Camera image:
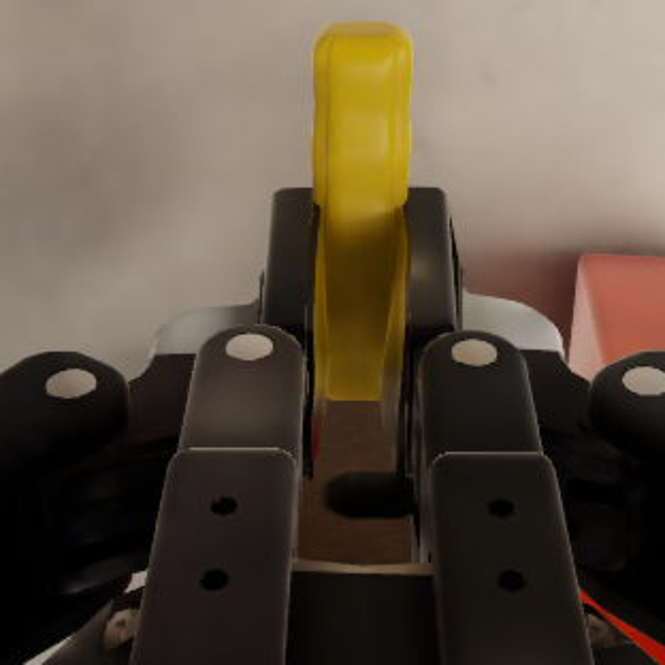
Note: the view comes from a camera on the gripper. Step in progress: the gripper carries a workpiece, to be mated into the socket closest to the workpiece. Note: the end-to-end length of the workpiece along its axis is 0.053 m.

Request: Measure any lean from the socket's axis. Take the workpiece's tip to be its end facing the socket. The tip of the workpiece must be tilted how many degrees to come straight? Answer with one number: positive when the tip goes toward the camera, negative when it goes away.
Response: +6°
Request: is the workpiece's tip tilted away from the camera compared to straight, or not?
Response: yes
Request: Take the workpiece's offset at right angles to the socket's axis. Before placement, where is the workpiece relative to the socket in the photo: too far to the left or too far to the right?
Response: It's too far to the left.
